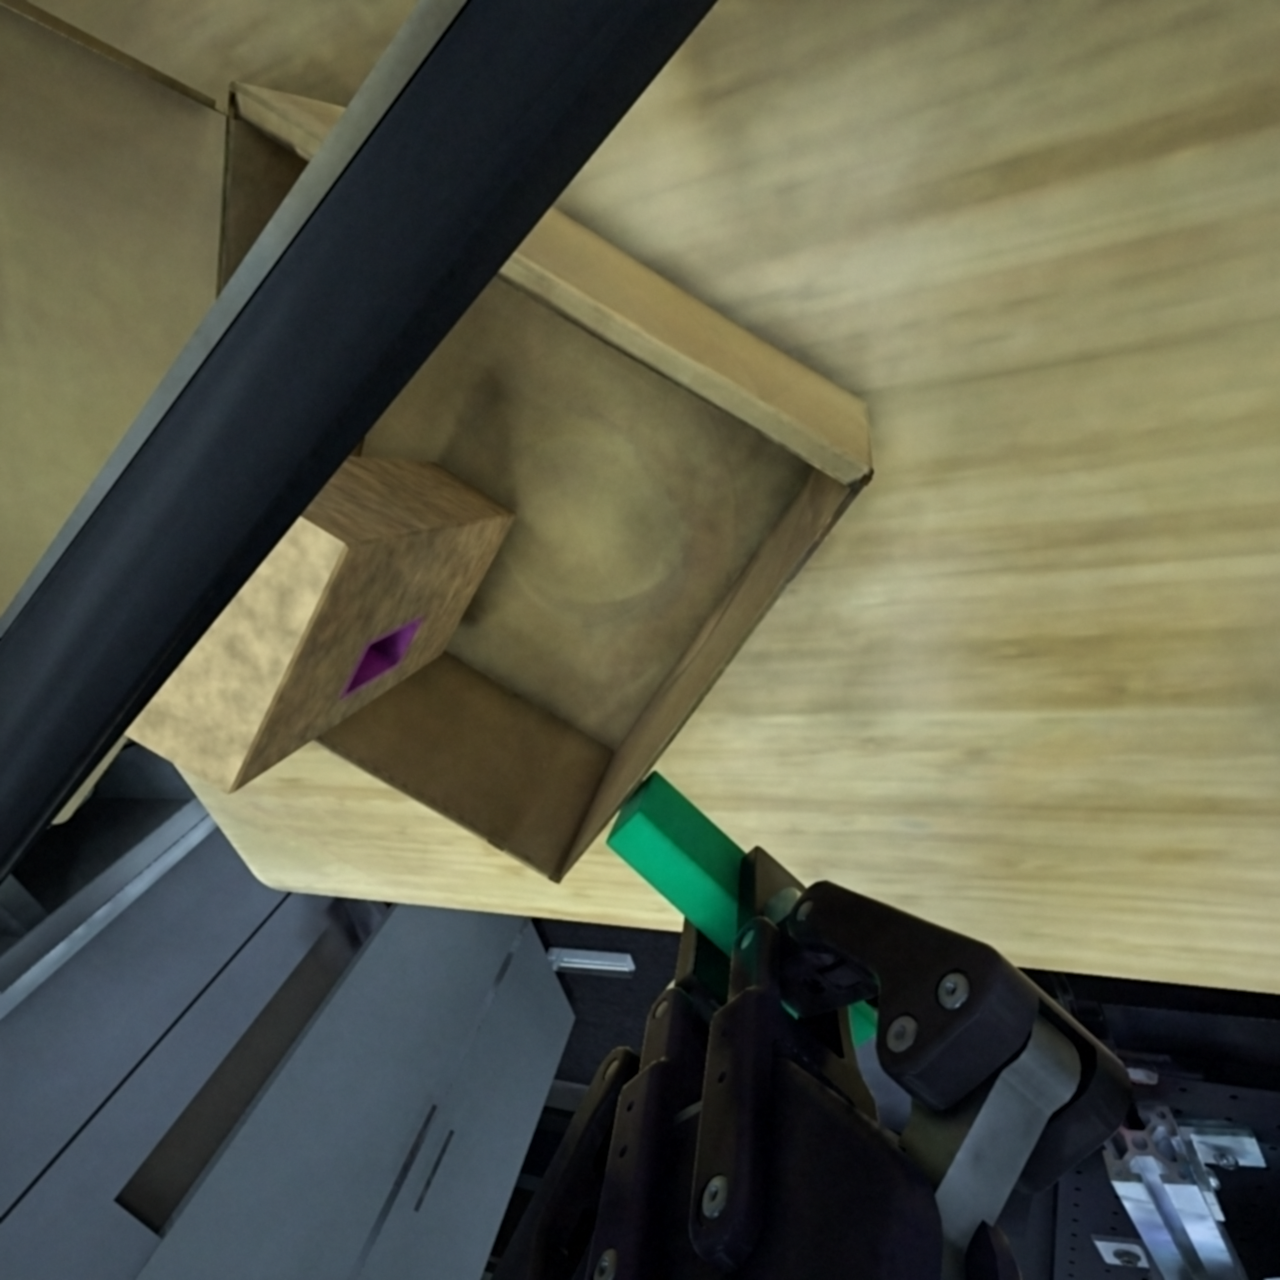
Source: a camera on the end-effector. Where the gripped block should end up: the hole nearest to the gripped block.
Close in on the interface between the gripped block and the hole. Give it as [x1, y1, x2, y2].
[220, 390, 860, 1030]
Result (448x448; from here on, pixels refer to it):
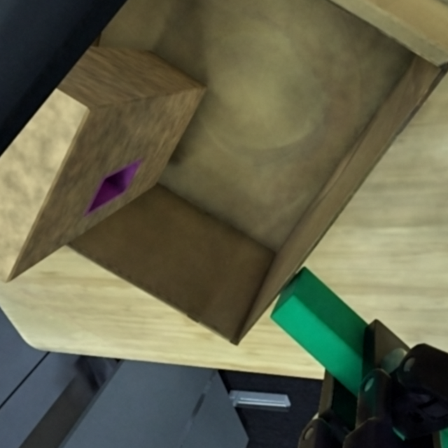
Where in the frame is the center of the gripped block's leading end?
(287, 289)
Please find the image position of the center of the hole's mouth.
(115, 185)
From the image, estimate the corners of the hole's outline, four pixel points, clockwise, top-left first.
(105, 178), (139, 161), (123, 191), (87, 213)
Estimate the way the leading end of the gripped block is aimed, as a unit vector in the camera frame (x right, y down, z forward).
[-0.74, -0.68, -0.01]
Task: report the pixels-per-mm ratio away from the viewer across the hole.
0.7
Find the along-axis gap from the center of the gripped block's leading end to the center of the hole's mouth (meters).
0.0826 m
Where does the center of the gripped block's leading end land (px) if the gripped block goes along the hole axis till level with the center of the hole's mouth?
(118, 187)
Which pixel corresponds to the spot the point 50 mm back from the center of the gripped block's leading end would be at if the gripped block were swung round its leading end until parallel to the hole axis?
(386, 349)
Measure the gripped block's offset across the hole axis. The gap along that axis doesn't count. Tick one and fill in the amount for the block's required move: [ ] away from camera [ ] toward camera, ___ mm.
Toward camera, 4.8 mm
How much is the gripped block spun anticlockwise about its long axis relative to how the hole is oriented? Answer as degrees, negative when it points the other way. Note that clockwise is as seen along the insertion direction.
2
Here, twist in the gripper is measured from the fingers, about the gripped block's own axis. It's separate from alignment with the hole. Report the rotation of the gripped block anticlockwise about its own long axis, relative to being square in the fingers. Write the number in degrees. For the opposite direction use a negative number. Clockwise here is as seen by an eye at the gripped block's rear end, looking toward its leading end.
0
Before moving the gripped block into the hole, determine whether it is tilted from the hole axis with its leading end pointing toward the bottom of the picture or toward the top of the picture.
up
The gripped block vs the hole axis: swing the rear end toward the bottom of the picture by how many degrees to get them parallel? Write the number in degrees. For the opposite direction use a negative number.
-11
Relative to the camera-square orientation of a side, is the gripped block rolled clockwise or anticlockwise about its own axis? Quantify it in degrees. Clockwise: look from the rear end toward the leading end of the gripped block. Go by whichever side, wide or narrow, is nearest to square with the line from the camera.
anticlockwise, 28 deg
